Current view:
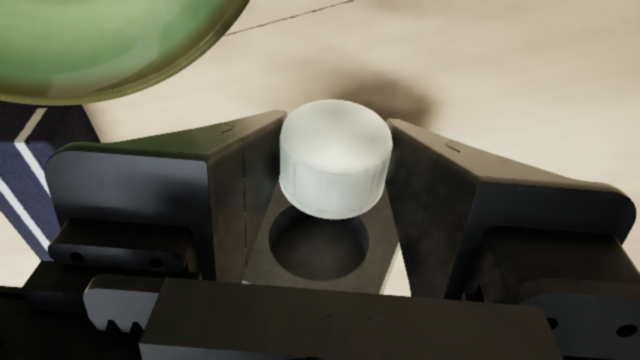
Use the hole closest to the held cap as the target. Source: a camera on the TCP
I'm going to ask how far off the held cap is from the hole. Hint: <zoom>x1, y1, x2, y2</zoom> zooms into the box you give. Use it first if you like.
<zoom>150, 30, 450, 330</zoom>
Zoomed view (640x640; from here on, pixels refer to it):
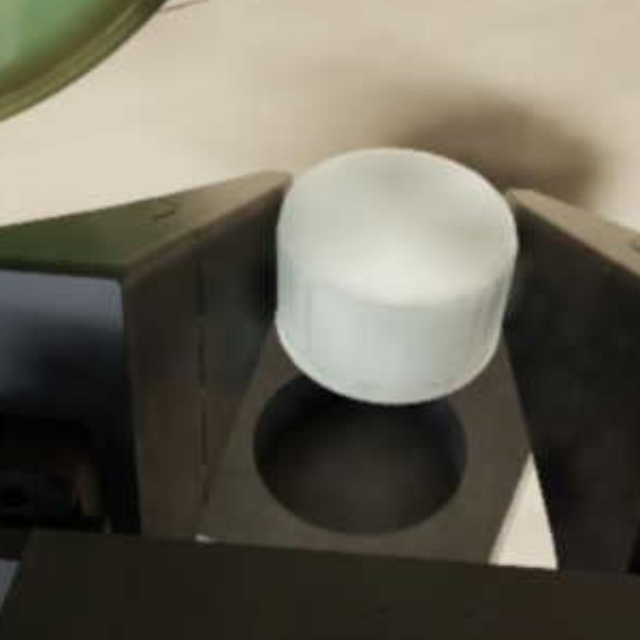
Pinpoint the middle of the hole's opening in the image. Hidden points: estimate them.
x=360, y=442
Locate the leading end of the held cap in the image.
x=387, y=318
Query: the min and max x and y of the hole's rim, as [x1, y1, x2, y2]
[252, 361, 466, 535]
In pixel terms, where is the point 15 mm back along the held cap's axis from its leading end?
x=395, y=242
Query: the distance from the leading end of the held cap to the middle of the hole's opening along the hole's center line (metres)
0.033 m
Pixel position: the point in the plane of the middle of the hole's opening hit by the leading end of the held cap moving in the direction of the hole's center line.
x=373, y=453
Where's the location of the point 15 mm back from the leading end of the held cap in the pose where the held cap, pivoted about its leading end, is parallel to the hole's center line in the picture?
x=395, y=241
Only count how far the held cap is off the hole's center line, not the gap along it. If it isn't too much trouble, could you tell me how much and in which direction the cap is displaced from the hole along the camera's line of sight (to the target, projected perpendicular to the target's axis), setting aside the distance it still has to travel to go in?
2 mm toward the camera
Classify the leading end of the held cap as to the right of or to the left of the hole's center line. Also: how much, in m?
right, 0.002 m
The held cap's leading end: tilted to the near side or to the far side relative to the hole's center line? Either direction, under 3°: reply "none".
none
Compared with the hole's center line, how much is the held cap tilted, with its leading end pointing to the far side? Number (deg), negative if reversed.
1
